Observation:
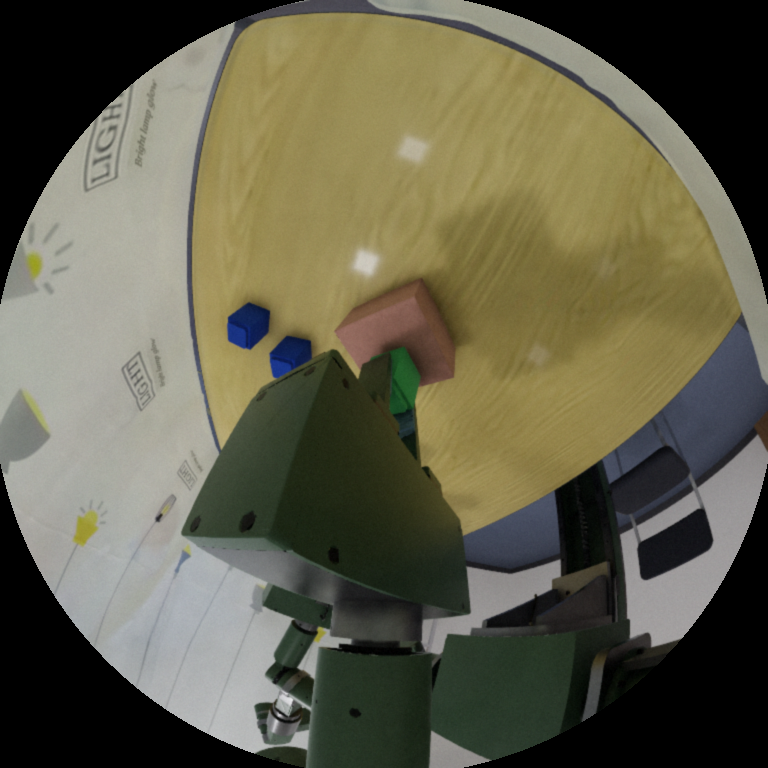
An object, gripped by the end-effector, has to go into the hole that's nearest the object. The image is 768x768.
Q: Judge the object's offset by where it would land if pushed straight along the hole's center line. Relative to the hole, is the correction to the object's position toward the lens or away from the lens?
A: Away from the lens
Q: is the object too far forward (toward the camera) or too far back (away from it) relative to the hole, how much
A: too far forward, 1.7 mm
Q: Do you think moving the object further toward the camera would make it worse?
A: Yes
